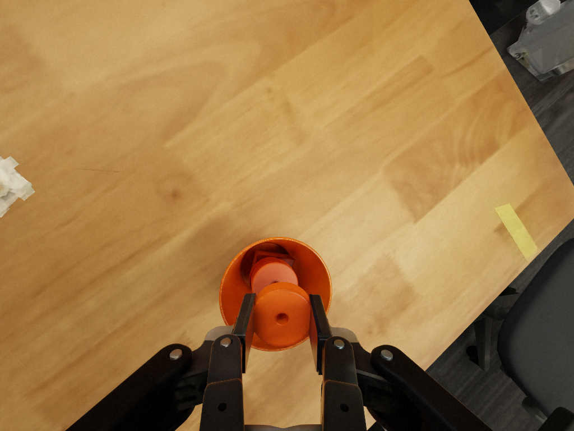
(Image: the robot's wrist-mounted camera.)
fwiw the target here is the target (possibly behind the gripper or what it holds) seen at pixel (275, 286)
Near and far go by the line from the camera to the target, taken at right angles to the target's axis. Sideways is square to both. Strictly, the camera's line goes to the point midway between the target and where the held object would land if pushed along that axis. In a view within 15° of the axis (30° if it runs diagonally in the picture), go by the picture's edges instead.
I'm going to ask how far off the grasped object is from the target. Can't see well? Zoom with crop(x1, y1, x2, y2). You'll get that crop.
crop(190, 210, 340, 360)
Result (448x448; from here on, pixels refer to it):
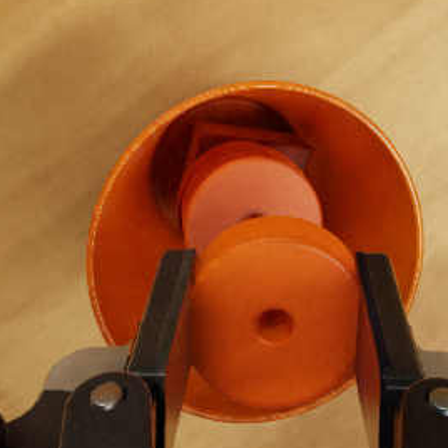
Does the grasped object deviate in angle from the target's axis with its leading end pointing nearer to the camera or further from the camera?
Nearer
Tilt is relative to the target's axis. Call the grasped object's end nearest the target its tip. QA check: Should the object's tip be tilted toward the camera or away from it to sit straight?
The tip should be tilted 6° away from the camera.
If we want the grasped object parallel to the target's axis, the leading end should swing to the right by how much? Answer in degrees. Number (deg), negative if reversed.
-13
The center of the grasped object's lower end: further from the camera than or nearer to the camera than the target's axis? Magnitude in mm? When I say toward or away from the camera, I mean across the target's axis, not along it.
3.2 mm further
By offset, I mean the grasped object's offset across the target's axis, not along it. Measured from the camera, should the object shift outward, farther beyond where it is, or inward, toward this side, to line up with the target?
Inward
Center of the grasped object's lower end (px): x=275, y=296
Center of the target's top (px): x=255, y=228
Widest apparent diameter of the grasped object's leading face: 176 px
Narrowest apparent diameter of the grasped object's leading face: 160 px
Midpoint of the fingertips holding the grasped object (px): x=274, y=292
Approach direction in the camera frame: [-0.19, 0.00, 0.98]
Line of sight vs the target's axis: 19°
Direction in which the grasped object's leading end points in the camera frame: [-0.02, -0.18, 0.98]
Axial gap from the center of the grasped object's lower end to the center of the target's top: 34.4 mm
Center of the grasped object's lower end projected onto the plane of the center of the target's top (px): x=253, y=242
